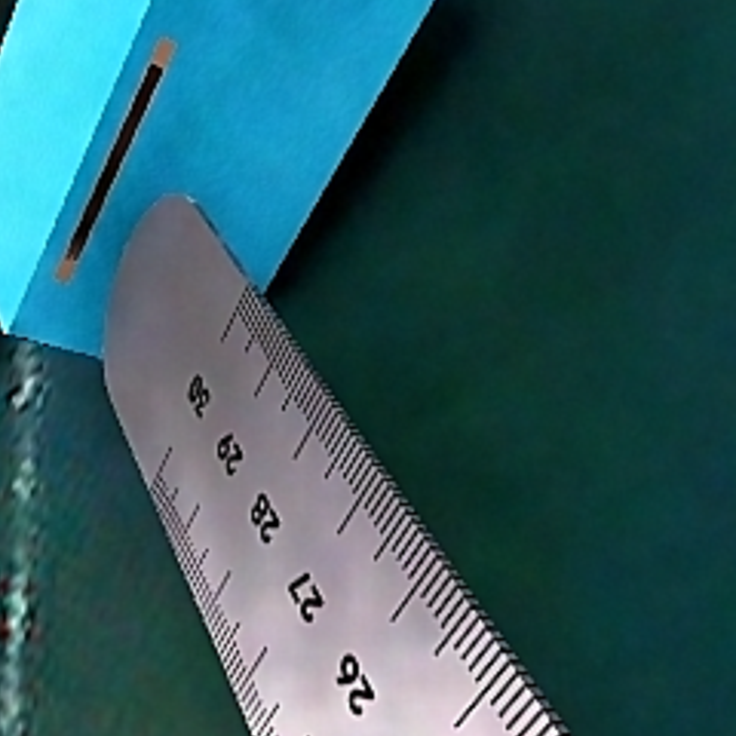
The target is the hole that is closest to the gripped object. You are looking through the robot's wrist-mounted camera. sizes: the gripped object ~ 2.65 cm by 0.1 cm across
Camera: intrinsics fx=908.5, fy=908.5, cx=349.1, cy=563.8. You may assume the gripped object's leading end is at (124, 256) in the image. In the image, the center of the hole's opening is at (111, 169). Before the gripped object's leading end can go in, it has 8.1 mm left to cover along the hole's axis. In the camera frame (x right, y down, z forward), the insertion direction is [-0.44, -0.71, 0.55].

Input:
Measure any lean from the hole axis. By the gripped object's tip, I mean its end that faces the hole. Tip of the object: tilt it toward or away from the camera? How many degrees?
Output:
Toward, 4.9°
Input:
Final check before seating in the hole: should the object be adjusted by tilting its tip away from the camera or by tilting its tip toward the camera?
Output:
It should be adjusted by tilting its tip 4.9° toward the camera.
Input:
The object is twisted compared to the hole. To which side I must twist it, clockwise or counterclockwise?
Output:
Clockwise
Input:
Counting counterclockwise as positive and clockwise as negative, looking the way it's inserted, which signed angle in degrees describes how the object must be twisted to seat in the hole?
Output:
-3.0°
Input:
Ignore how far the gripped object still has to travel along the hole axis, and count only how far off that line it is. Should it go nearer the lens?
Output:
Yes
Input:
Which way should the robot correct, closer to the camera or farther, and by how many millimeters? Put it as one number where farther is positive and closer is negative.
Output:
-6.1 mm
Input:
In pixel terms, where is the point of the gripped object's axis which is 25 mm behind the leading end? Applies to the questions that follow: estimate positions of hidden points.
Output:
(181, 361)
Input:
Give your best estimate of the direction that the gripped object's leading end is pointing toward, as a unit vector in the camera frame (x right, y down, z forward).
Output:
[-0.40, -0.67, 0.62]
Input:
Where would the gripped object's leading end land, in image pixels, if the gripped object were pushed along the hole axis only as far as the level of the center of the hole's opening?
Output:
(106, 224)
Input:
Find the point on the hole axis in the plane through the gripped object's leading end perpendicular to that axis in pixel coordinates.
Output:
(130, 200)
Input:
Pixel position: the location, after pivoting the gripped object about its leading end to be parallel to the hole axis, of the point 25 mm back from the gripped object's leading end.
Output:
(191, 373)
